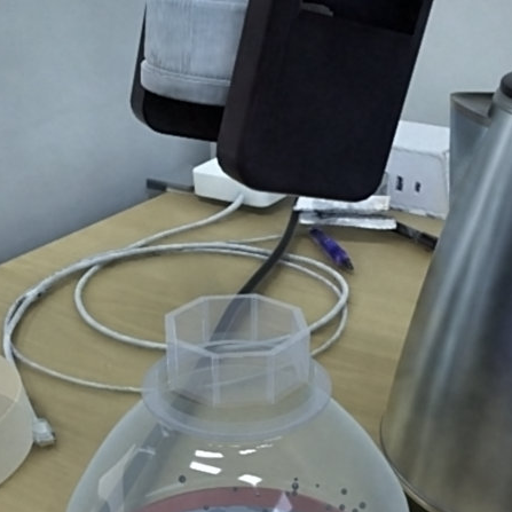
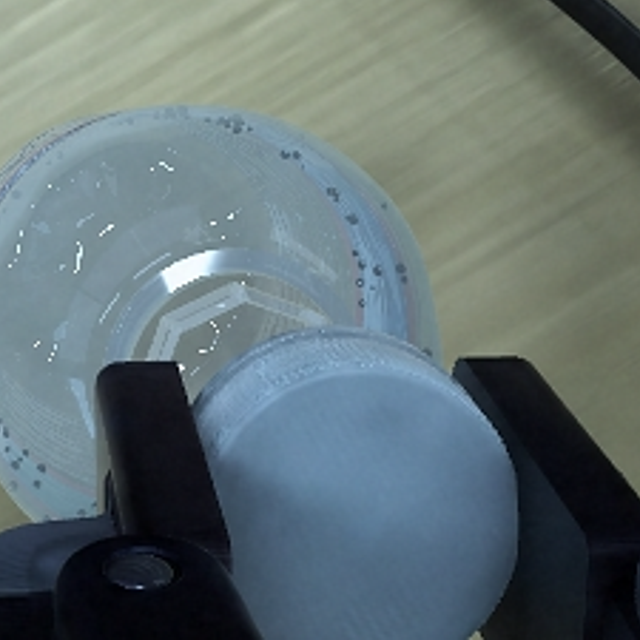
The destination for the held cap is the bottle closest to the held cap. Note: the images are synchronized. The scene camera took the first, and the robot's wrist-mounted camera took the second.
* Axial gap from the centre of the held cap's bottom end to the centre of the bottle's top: 34.7 mm
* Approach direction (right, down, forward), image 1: [0.01, 0.86, 0.51]
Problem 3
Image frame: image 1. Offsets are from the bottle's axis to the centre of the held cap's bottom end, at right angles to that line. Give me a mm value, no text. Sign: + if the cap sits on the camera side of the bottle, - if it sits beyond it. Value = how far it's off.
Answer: -2.5
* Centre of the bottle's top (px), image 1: (235, 323)
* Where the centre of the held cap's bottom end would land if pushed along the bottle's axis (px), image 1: (246, 316)
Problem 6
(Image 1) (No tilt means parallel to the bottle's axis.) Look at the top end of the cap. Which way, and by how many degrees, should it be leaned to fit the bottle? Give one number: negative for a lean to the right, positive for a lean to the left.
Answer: +4°
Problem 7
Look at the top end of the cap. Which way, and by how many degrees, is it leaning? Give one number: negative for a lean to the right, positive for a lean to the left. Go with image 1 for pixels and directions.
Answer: -4°
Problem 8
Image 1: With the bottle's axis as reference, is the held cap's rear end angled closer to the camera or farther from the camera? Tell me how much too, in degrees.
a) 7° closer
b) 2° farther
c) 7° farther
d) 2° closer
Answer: b
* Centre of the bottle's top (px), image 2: (251, 397)
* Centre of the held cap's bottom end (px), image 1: (245, 88)
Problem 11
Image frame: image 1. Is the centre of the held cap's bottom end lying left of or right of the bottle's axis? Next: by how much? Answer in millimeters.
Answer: 1.6 mm right
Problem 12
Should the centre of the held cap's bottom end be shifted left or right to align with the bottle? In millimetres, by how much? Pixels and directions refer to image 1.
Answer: 1.6 mm left
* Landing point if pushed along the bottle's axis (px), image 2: (265, 420)
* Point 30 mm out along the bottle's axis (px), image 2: (302, 447)
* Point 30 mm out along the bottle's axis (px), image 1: (234, 127)
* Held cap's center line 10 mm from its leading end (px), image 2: (353, 518)
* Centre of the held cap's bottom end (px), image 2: (329, 485)
